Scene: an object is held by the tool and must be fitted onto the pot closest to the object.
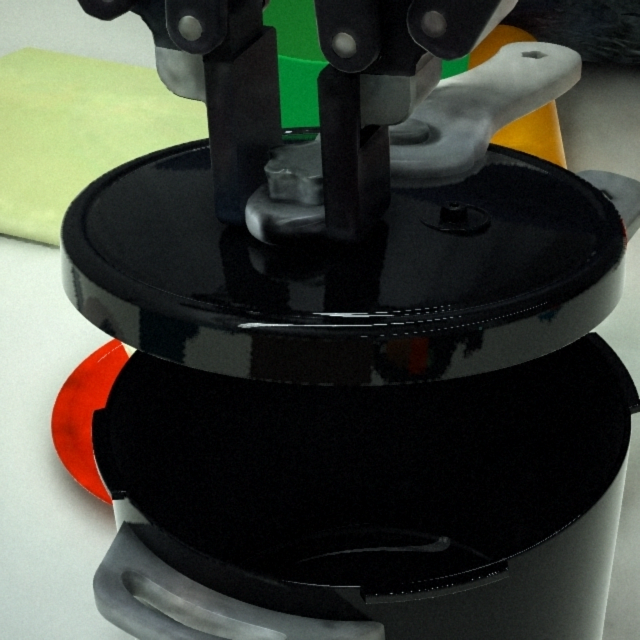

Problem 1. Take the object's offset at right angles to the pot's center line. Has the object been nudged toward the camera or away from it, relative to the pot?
Away from it
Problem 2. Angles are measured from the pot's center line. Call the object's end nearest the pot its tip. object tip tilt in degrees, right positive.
-2.0
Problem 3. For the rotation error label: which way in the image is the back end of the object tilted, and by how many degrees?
Right, 2.0°
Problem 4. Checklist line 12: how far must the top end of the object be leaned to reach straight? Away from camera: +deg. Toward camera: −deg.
-10.3°
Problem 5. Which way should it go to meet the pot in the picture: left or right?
Right
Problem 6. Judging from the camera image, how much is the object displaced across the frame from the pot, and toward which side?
4.5 mm toward the left
